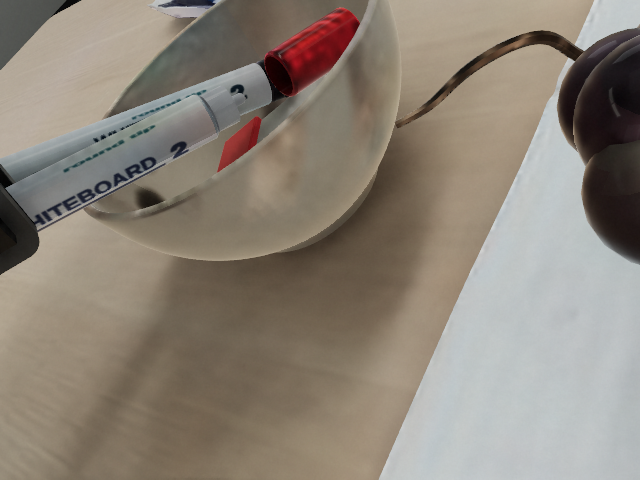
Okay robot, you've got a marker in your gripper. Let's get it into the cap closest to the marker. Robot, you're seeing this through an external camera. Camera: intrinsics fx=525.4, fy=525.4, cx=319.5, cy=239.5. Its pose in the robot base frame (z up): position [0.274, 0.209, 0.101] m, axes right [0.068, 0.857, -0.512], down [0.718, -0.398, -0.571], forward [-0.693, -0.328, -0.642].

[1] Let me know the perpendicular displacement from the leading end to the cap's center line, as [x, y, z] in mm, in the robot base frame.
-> [0.2, 0.0, -0.6]
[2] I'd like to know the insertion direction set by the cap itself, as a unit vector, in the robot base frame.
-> [-0.61, 0.76, -0.24]
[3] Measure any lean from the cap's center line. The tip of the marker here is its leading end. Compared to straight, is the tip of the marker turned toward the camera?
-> Yes
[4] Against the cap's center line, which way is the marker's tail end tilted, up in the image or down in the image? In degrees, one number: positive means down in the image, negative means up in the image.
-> -6
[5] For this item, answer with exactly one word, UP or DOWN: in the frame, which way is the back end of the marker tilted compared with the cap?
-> UP
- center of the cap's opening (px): (278, 76)
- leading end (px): (244, 96)
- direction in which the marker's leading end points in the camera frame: [0.81, -0.51, 0.27]
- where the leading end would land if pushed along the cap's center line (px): (278, 74)
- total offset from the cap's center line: 0.001 m
